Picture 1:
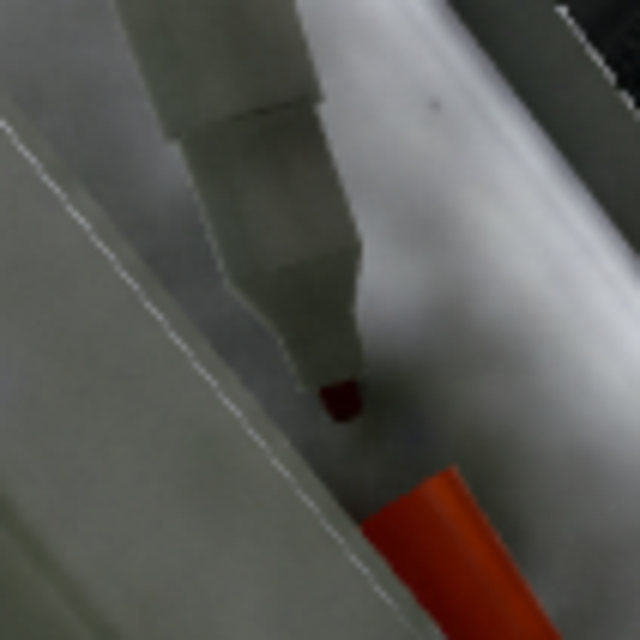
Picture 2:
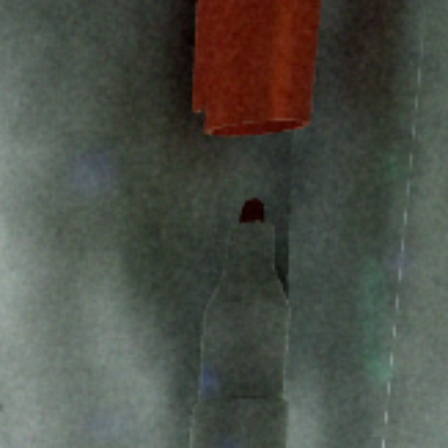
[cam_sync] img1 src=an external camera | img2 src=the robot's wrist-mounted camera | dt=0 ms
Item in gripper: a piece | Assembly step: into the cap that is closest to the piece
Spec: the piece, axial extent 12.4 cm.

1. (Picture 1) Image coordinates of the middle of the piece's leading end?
(349, 420)

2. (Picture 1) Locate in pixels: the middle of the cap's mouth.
(386, 508)

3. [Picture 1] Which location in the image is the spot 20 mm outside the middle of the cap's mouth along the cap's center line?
(275, 339)

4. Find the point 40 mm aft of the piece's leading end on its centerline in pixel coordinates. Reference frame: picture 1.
(210, 20)

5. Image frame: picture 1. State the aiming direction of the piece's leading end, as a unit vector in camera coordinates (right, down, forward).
[0.29, 0.93, 0.21]

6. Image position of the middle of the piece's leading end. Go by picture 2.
(253, 200)

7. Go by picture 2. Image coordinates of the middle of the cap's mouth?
(256, 128)

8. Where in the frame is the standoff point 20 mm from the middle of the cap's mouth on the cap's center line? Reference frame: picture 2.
(244, 279)

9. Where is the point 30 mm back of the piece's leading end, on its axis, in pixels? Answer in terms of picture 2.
(240, 405)

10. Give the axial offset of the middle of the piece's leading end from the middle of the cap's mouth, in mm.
9.3 mm

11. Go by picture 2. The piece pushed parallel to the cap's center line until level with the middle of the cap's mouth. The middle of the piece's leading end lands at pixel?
(259, 126)

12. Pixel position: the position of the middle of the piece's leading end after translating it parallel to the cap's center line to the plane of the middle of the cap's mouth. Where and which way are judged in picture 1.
(400, 499)

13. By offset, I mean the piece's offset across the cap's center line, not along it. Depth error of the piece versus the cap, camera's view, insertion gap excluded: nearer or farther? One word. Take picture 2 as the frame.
nearer

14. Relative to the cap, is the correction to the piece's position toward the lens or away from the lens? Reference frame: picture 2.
Away from the lens

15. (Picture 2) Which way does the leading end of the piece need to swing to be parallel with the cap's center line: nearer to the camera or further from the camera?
Nearer

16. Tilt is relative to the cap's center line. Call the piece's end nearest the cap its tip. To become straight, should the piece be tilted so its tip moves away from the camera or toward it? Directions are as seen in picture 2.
It should be tilted so its tip moves toward the camera.

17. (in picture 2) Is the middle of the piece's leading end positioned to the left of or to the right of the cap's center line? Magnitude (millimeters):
Right, 0.3 mm
